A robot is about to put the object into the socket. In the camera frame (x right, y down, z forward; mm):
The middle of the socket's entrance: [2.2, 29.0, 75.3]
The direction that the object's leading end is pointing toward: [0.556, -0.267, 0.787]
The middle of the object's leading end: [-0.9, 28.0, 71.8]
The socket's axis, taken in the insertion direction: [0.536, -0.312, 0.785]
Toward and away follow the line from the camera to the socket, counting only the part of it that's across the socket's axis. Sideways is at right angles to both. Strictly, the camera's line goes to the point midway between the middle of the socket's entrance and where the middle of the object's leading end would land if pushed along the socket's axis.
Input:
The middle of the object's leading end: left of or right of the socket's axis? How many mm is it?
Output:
2 mm left
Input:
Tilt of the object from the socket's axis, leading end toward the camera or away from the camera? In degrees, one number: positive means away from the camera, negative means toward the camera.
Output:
1
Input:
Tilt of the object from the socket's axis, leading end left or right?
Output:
Right
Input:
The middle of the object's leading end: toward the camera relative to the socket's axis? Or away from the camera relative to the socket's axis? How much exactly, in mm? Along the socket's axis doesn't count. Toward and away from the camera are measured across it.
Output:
1 mm toward
